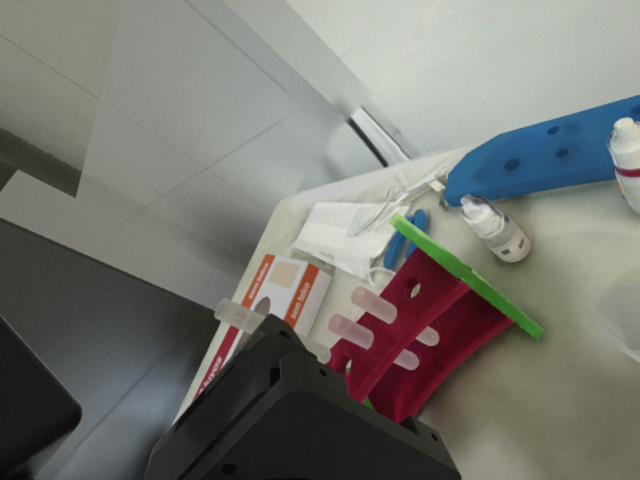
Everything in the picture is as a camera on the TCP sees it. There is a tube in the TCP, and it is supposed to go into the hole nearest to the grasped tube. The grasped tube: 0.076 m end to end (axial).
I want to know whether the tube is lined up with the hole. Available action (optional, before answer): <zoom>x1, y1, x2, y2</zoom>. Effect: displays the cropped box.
<zoom>280, 330, 380, 430</zoom>
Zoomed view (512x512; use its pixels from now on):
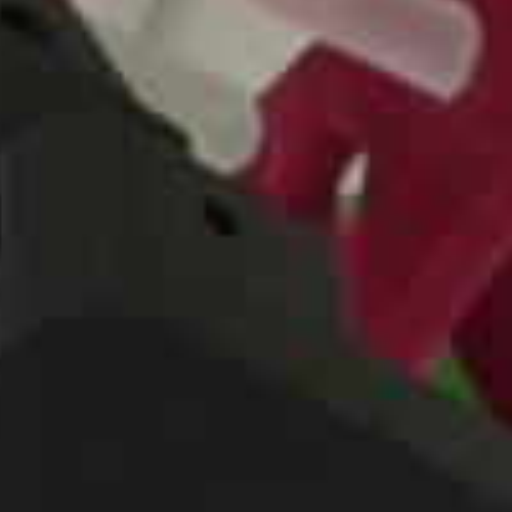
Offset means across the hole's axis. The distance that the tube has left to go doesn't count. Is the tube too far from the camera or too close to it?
Too far from the camera, by 3 mm.
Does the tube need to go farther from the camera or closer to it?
Closer to the camera, by 3 mm.
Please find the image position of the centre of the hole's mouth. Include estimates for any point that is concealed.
x=322, y=175
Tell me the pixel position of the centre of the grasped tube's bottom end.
x=248, y=141
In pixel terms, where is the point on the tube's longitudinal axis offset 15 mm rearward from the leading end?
x=154, y=98
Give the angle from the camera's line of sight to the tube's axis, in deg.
50.8 deg
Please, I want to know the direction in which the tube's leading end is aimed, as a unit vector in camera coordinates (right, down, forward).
[0.72, 0.49, 0.48]
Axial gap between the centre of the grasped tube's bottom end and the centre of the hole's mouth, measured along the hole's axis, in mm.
10 mm
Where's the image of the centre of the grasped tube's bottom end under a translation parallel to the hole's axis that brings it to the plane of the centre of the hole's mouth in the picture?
x=306, y=167
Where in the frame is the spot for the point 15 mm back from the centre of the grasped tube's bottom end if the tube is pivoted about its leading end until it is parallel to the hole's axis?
x=155, y=101
